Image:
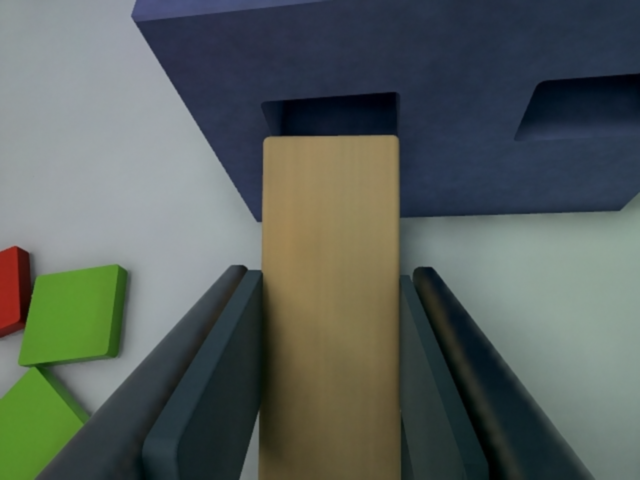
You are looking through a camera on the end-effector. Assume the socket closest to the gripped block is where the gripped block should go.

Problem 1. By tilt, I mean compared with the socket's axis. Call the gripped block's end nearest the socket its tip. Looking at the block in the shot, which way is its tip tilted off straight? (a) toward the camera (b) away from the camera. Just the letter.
a
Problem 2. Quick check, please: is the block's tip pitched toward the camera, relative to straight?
Yes
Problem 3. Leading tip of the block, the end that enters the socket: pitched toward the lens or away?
Toward the lens
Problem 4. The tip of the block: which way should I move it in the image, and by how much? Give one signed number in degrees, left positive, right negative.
-2°
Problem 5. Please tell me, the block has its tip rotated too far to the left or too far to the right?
Too far to the left.
